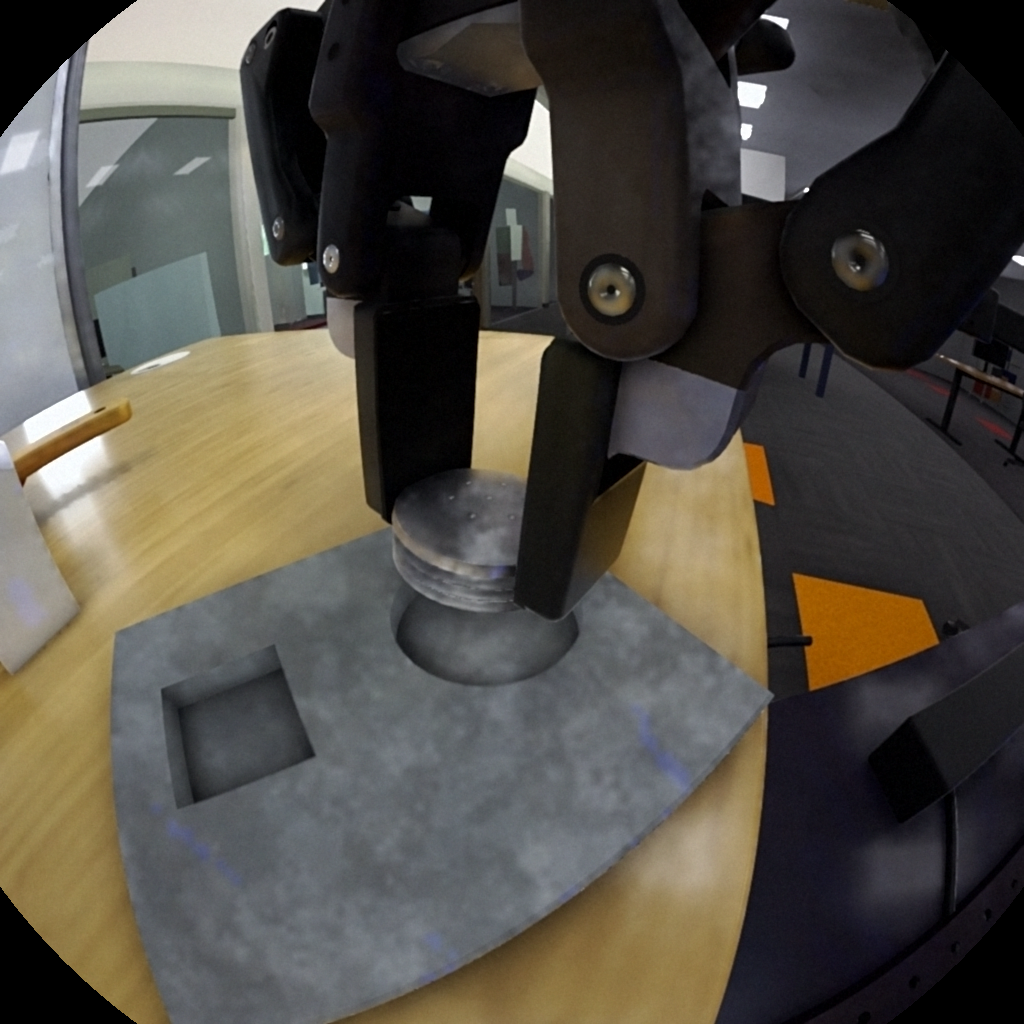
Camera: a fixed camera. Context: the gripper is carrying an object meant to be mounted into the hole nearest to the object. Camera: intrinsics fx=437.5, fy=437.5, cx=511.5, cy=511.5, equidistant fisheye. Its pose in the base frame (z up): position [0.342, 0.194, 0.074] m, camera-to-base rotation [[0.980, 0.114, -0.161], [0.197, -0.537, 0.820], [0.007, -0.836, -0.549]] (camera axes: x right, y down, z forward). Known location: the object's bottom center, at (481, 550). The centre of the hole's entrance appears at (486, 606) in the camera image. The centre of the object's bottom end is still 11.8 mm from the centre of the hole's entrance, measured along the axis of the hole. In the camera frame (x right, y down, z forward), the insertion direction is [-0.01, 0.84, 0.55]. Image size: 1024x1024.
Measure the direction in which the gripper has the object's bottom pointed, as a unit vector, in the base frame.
[-0.13, -0.07, -0.99]

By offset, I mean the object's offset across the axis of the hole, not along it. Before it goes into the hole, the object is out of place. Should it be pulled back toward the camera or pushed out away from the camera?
Pulled back

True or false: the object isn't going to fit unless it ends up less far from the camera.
True

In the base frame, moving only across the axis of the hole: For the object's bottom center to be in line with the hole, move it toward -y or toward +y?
-y

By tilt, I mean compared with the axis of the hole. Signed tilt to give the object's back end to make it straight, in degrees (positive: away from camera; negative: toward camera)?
-2°

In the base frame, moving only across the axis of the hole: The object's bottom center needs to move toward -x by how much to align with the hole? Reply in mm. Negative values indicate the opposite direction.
-0.9
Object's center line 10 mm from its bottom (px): (488, 501)
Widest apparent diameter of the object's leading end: 176 px
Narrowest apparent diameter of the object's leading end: 106 px
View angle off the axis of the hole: 44 degrees
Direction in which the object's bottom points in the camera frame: [-0.14, 0.85, 0.51]
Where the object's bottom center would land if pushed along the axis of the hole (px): (483, 599)
